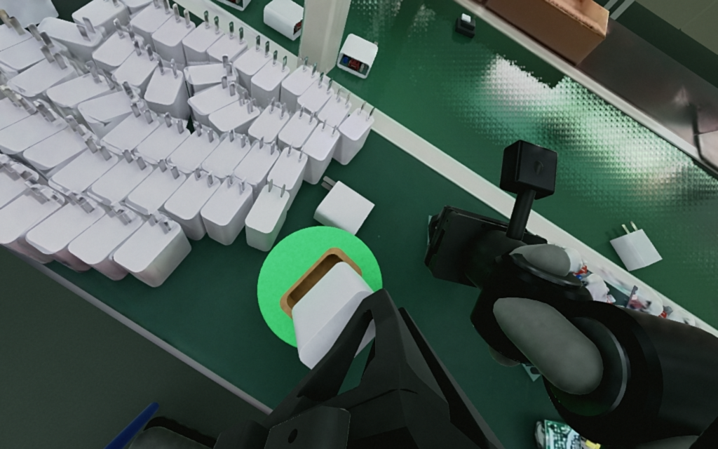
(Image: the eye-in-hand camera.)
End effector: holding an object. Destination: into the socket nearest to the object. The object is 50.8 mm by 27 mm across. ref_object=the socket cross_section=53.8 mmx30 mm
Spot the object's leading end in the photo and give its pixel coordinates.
(328, 297)
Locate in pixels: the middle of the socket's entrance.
(321, 288)
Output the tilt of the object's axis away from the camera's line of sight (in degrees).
26
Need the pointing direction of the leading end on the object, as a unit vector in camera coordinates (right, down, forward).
[-0.27, -0.18, 0.94]
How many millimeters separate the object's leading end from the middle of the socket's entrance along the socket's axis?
Unclear when looking along the axis: probably 9 to 35 mm. A look from the side would help.
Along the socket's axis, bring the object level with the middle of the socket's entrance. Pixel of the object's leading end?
(326, 289)
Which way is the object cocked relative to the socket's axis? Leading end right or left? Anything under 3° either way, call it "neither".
Left
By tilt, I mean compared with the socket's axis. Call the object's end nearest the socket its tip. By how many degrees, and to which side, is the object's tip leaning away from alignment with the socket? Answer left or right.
7 degrees, left
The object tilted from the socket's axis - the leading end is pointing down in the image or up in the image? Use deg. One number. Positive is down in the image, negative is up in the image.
-12
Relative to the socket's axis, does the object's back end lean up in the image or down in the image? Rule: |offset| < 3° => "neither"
Down
